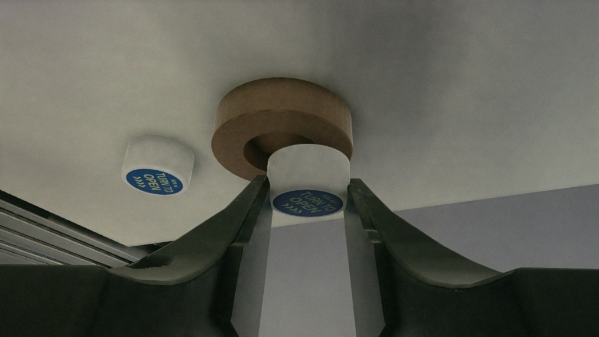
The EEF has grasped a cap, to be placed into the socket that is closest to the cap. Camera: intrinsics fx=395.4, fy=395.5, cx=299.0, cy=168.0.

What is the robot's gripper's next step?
Swing the cap's rear end 2.8 degrees closer to the camera, pivoting on its leading end. Shift the cap 10.3 mm left and 7.8 mm farther from the camera. Then guide it straight in.
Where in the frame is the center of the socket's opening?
[282, 154]
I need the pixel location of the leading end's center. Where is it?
[308, 164]
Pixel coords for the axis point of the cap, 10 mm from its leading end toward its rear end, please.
[308, 189]
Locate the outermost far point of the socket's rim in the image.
[282, 174]
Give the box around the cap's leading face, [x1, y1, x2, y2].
[268, 143, 349, 182]
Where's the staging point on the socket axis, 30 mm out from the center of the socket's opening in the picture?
[278, 225]
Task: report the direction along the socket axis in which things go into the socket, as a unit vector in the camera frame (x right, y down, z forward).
[0.03, -0.86, 0.51]
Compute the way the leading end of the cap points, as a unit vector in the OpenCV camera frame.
[0.03, -0.89, 0.46]
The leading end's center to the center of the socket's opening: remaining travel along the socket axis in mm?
8.8 mm
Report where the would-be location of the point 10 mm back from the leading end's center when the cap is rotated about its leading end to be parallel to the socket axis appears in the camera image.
[308, 188]
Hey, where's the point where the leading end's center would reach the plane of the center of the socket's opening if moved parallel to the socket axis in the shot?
[308, 145]
